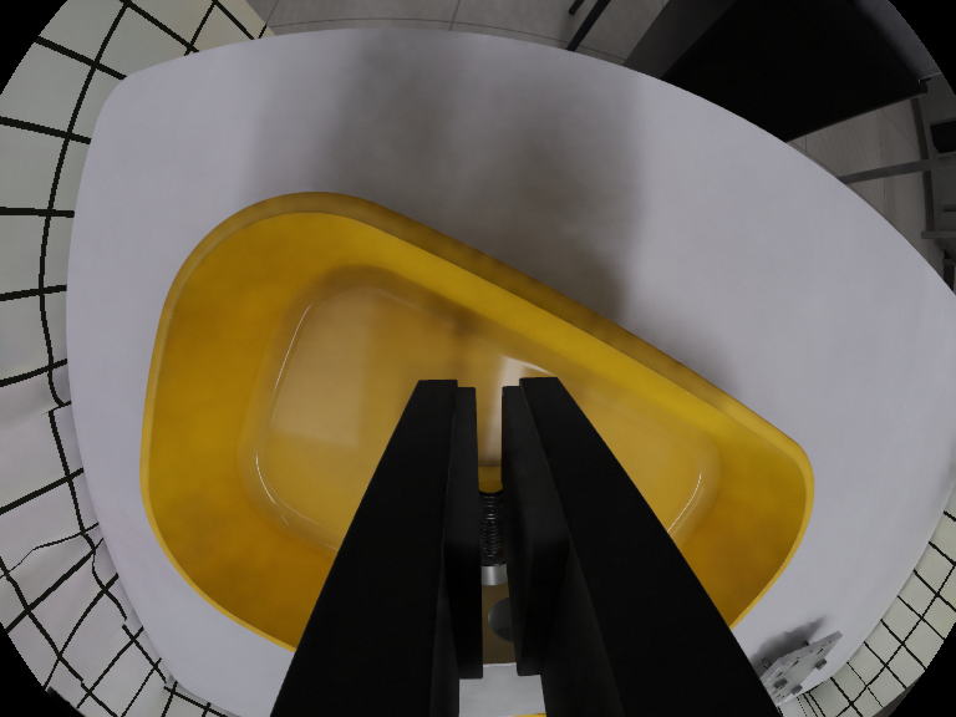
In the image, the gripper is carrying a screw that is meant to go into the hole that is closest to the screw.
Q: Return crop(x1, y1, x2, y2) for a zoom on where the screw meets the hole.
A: crop(330, 407, 640, 717)
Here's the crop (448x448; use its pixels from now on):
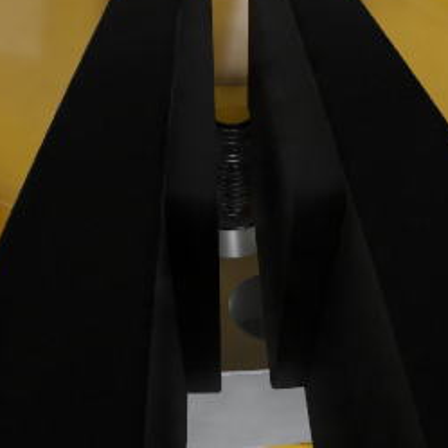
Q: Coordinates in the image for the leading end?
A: (232, 237)
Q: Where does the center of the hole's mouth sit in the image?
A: (276, 305)
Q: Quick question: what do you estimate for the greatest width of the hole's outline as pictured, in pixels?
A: 95 px
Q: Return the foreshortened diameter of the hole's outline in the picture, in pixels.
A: 68 px
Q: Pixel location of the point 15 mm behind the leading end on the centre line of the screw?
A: (231, 152)
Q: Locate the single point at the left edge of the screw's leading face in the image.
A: (198, 235)
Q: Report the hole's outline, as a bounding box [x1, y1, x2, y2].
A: [229, 272, 324, 340]
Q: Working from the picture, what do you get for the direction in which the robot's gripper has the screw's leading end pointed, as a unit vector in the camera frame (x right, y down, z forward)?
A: [0.02, 0.98, 0.18]
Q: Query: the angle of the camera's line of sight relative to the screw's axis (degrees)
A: 47.0 degrees
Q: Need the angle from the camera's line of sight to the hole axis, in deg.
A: 39.9 degrees
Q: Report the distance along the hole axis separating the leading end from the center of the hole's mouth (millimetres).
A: 18.5 mm
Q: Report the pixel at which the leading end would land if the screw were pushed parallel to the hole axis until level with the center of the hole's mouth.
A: (229, 316)
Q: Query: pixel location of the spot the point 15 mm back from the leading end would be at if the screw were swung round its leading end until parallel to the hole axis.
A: (234, 153)
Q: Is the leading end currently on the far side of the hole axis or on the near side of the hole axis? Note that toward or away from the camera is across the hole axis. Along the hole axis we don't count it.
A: near side
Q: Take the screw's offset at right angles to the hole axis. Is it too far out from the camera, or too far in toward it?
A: Too far in toward the camera, 3.0 mm.
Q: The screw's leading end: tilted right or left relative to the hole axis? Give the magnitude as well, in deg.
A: right, 1.5 degrees
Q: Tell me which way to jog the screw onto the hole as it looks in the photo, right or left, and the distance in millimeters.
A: Right, 7.5 millimeters
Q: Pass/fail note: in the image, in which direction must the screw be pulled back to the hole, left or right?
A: Right
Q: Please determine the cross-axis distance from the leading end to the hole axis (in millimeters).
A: 8.1 mm
